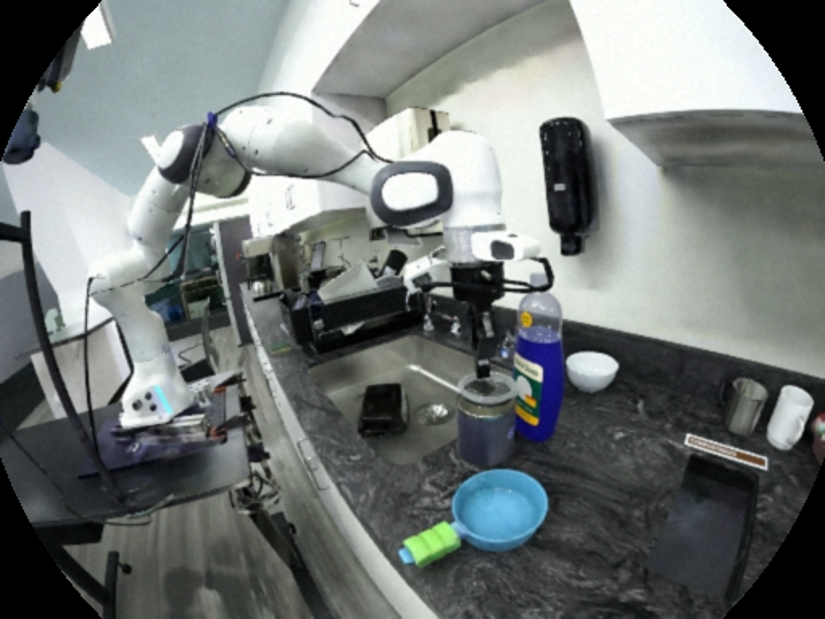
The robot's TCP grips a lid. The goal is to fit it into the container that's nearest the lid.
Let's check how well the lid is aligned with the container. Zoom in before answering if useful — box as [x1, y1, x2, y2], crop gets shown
[390, 300, 560, 470]
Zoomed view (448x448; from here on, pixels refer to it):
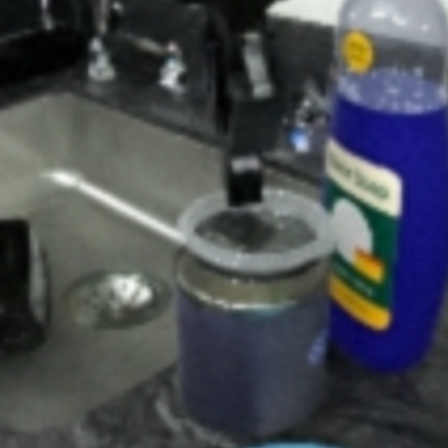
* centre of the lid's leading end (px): (256, 249)
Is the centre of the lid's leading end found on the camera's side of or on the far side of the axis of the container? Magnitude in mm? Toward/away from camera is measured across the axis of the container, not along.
Hard to tell from this view: probably between 8 mm to the camera's side and 10 mm to the far side. A closer look or another angle would help.
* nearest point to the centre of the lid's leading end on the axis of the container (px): (253, 255)
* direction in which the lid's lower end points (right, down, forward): [0.05, 0.97, 0.24]
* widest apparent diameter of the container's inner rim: 146 px
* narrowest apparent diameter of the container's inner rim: 79 px
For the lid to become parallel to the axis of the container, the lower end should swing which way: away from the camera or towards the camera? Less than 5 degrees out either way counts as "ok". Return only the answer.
ok
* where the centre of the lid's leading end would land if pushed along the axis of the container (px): (256, 254)
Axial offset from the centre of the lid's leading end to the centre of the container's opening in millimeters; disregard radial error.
Can't tell exactly at this size: roughly 0 to 15 mm. A closer look would settle it.
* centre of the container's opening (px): (253, 260)
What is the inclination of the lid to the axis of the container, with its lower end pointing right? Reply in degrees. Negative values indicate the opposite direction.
-3
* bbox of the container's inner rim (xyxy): [180, 223, 326, 302]
